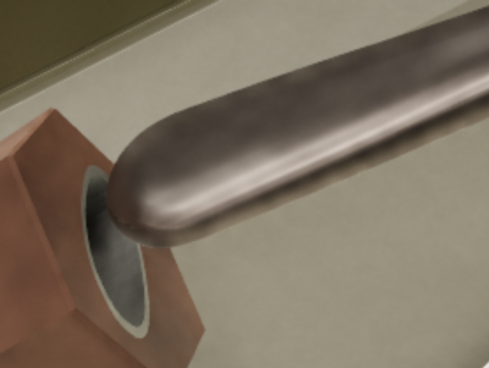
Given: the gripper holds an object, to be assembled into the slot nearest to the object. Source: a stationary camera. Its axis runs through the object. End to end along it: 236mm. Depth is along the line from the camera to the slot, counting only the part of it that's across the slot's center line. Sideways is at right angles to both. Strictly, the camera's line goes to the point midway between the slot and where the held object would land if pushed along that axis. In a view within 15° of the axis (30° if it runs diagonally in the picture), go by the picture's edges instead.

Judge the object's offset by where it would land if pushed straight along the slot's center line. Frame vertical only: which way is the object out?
Toward the top
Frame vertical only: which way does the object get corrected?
Toward the bottom
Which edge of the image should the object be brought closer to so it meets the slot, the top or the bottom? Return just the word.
bottom
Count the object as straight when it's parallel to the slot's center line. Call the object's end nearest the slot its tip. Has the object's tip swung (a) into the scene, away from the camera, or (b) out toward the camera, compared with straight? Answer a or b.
b
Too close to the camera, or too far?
Too close.
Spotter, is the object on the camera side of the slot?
Yes
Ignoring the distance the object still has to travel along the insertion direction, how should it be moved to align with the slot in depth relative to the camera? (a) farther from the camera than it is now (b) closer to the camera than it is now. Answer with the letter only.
a
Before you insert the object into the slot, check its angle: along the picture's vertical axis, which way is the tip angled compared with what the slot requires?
Up
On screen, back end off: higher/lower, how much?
Lower, 10°
